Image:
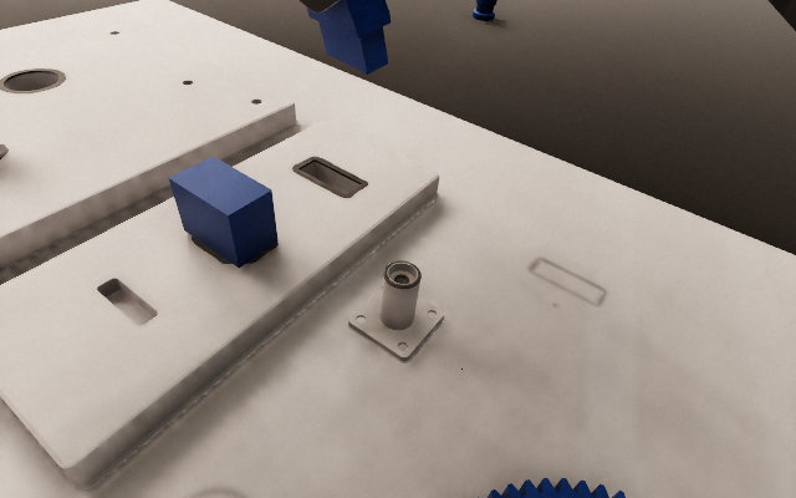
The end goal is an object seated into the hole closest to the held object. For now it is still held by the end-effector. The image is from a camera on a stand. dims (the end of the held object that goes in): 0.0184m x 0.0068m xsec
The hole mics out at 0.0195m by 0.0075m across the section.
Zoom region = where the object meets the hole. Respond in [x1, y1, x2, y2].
[230, 0, 490, 260]
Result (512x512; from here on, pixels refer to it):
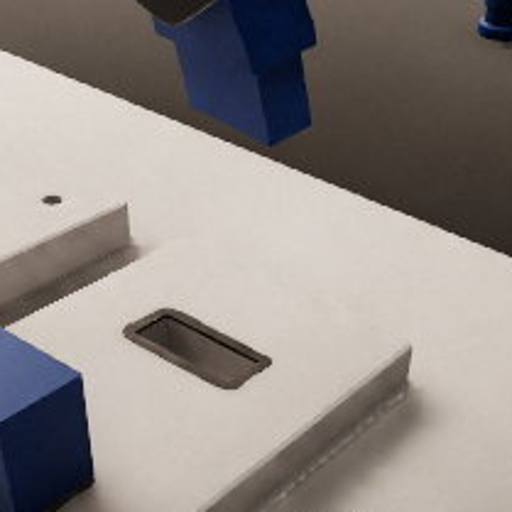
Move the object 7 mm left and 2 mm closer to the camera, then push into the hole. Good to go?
Not yet. Swing the object's rear end 13 degrees right and 3 degrees farther from the camera, pivoting on its leading end. Turn it 15 degrees counterclockwise, as seen from its rear end. Then make that move, and slide it straight in.
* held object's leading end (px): [249, 115]
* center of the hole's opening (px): [196, 346]
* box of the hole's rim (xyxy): [133, 312, 260, 383]
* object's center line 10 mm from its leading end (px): [233, 36]
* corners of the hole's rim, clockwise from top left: [133, 332], [166, 312], [260, 361], [228, 383]
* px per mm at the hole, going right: 6.6
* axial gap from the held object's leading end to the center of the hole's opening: 35 mm
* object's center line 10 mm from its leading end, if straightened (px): [250, 34]
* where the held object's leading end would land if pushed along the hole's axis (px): [244, 339]
